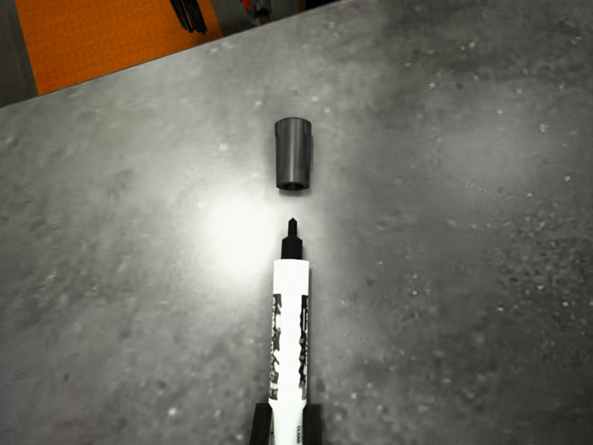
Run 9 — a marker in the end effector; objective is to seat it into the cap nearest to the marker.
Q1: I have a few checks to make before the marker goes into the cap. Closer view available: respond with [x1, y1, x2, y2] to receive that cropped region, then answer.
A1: [220, 160, 360, 300]
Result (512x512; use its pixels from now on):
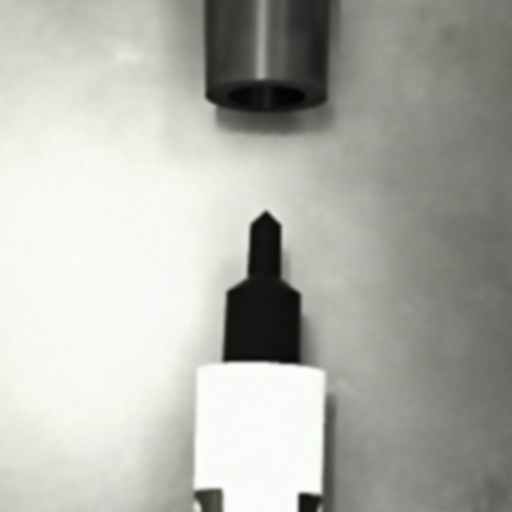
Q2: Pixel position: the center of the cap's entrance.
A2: (266, 96)
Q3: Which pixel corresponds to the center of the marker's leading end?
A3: (266, 209)
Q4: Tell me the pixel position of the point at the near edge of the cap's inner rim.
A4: (266, 85)
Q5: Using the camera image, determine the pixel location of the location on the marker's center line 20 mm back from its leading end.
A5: (261, 364)
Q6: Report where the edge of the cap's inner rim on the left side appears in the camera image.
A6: (226, 96)
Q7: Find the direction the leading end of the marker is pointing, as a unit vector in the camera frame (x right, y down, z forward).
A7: [0.03, -0.97, 0.24]
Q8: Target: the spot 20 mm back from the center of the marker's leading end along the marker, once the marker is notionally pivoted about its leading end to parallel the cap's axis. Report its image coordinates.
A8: (264, 365)
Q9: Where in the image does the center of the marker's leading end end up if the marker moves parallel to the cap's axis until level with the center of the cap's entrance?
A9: (267, 93)
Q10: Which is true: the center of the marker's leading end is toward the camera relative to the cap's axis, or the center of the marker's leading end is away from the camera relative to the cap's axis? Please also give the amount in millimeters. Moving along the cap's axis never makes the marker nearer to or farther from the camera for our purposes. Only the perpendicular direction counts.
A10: toward, 1.6 mm
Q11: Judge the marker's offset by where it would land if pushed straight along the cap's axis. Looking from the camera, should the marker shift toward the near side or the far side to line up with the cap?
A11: Far side
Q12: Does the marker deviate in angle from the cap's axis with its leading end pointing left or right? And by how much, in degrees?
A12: right, 1°
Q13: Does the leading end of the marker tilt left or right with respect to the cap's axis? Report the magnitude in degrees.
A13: right, 1°
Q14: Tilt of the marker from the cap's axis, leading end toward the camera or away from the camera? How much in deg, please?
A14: away, 3°
